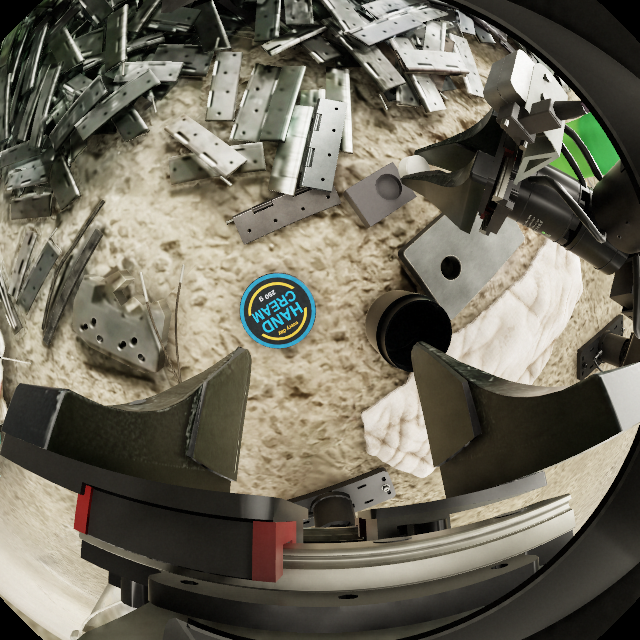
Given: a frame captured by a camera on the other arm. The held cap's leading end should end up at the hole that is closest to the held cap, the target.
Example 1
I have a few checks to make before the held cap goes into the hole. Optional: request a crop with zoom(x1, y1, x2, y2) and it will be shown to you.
zoom(340, 140, 440, 240)
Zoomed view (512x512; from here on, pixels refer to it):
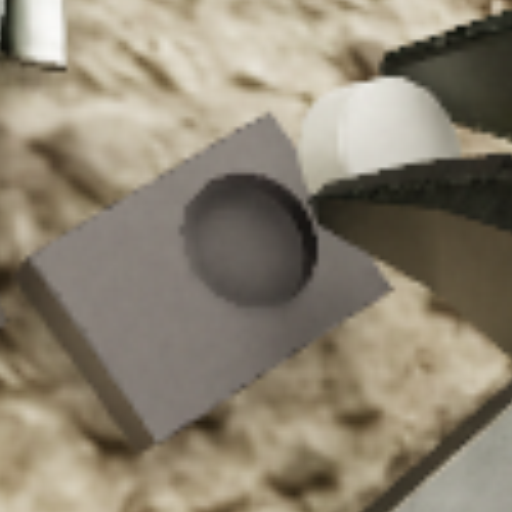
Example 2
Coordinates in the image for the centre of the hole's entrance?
[250, 239]
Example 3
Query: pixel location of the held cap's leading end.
[358, 160]
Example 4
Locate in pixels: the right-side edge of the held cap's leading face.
[416, 172]
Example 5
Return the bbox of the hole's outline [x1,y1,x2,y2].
[181, 172, 318, 307]
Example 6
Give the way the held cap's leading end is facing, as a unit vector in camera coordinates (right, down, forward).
[-0.33, -0.30, 0.90]
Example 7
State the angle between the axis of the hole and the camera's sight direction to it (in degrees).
24°
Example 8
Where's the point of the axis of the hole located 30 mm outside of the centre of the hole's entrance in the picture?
[296, 205]
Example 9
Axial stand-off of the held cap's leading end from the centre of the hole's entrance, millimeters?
Hard to tell from this far: probably 34 to 70 mm. A closer look would settle it.
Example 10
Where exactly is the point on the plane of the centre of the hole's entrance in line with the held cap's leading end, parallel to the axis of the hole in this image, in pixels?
[279, 218]
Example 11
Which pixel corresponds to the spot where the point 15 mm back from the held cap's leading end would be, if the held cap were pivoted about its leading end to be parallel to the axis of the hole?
[387, 138]
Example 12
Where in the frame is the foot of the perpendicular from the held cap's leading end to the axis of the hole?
[326, 183]
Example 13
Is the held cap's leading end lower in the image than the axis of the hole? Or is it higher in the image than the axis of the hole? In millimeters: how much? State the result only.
higher, 5.9 mm
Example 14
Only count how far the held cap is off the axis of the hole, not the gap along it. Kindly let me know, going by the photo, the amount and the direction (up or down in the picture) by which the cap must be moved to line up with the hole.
Down, 5.9 mm
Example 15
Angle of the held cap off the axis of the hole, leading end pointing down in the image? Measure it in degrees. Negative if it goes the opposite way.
-7
